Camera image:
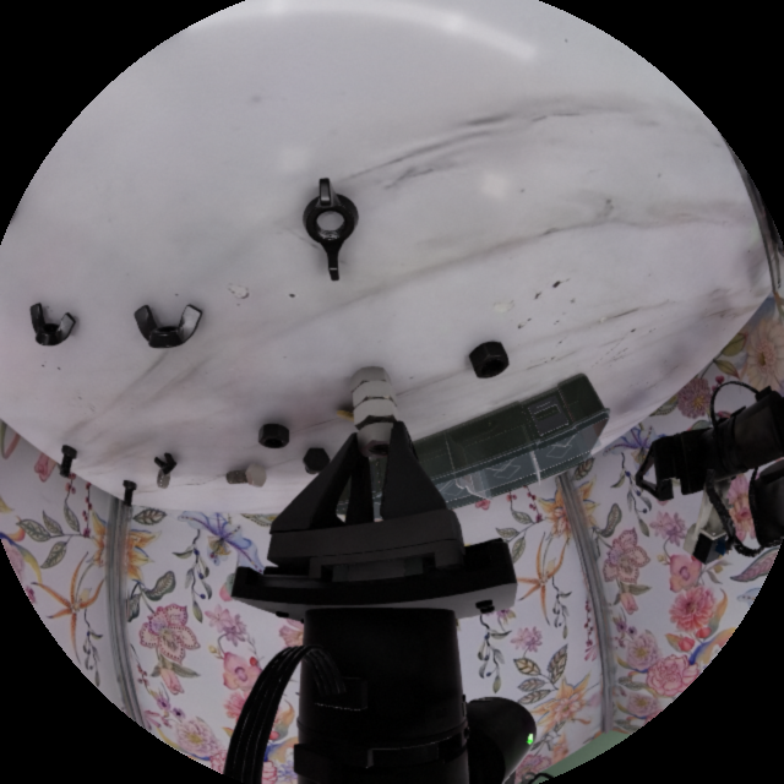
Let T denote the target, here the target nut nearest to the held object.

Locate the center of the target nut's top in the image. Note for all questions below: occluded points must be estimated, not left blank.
(378, 426)
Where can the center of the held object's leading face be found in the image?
(378, 431)
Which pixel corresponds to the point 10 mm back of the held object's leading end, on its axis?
(380, 447)
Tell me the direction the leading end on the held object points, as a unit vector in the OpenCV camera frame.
[-0.14, -0.82, 0.56]
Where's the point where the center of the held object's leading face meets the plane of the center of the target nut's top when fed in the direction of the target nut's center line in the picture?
(378, 429)
